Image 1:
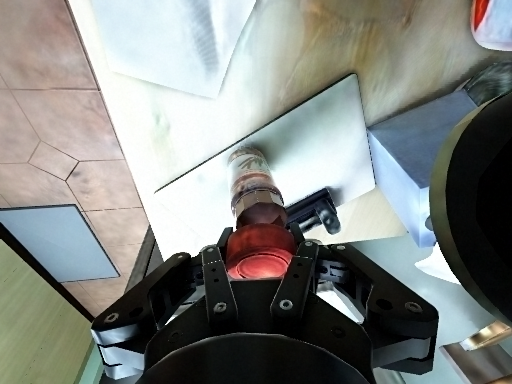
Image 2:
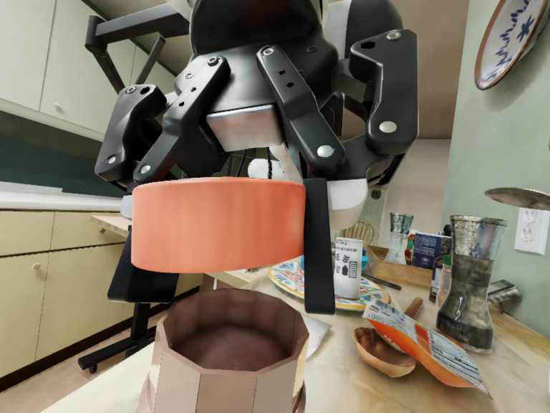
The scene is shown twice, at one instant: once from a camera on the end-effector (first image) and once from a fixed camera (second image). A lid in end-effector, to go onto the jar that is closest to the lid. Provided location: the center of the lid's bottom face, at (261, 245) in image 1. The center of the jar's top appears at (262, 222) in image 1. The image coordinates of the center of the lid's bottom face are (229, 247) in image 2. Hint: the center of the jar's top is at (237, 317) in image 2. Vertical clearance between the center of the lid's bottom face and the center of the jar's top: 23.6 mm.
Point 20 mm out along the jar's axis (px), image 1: (267, 239)
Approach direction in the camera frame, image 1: [-0.17, -0.57, 0.80]
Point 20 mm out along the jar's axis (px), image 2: (245, 259)
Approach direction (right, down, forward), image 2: [-0.14, 0.99, -0.01]
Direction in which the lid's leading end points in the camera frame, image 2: [0.04, 1.00, -0.01]
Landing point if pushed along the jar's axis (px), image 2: (220, 315)
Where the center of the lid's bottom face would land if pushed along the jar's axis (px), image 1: (256, 225)
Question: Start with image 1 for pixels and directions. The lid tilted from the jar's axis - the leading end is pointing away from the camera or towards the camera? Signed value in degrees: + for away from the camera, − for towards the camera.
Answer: -1
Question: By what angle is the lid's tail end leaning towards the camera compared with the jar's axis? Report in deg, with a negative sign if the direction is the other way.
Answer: -1
